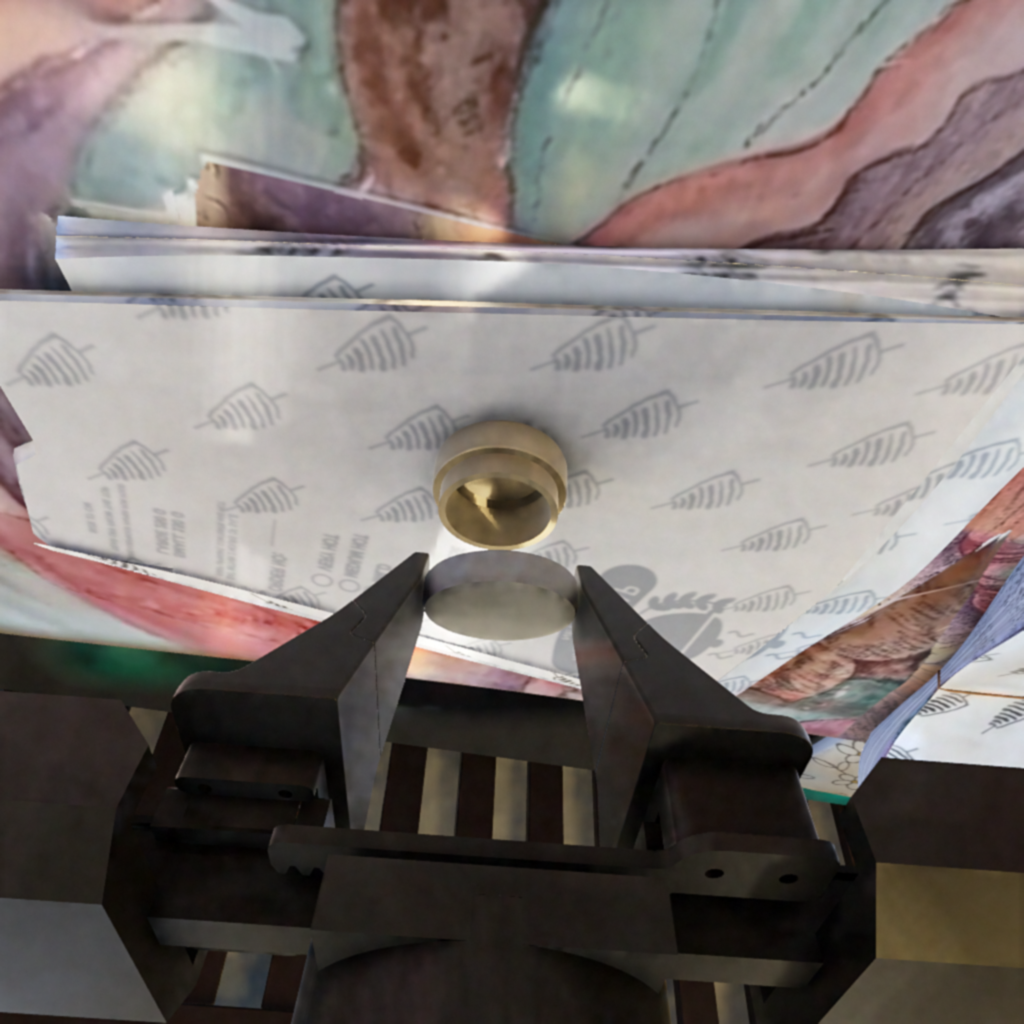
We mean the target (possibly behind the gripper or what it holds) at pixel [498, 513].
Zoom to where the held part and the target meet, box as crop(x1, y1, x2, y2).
crop(360, 440, 600, 680)
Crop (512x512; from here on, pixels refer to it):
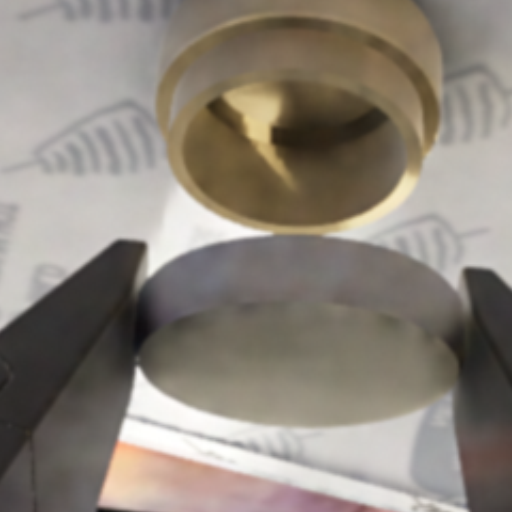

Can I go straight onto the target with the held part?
Not yet. Tilt the held part's back end 10 deg closer to the camera, pivoting on its leading end. Move the held part 1.9 mm left. Then guide it straight on.

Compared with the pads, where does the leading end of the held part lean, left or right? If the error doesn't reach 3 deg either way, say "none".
none
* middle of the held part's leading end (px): (300, 308)
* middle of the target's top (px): (294, 157)
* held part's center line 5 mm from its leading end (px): (299, 346)
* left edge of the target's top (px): (165, 150)
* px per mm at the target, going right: 7.6
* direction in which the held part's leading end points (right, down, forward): [0.03, -0.86, 0.51]
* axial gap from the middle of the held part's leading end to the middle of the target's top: 23.8 mm
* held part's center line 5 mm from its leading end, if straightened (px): (298, 342)
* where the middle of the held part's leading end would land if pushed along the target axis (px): (308, 159)
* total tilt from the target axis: 10 deg
